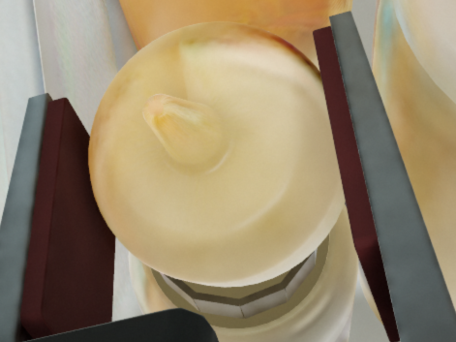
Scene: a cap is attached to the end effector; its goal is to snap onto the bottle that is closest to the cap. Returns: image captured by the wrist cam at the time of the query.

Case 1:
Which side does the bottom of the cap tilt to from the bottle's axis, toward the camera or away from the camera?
Away
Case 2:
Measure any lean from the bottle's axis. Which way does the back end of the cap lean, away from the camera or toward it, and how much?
Toward the camera, 7 degrees.
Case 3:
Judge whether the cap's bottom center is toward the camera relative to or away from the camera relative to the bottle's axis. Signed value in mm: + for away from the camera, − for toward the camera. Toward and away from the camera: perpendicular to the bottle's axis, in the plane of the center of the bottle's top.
-1.4
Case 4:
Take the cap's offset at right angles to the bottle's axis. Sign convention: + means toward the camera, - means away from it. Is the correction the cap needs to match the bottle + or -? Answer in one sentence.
The correction is -.
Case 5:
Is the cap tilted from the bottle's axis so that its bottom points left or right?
Right
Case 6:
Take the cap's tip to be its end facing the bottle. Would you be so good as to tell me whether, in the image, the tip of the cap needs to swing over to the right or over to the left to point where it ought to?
It needs to swing 11° over to the left.
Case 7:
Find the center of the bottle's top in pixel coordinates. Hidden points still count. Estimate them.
[230, 214]
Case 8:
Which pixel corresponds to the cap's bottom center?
[229, 159]
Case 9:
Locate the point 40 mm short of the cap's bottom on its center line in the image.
[158, 109]
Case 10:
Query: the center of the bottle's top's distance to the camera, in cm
19.7 cm
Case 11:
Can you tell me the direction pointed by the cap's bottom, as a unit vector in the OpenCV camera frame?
[0.26, 0.30, 0.92]
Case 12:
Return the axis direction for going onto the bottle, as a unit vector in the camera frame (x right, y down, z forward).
[0.12, 0.46, 0.88]
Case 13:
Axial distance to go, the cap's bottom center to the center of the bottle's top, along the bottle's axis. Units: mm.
35.0 mm
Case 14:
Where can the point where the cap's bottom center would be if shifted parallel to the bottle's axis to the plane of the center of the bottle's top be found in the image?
[245, 217]
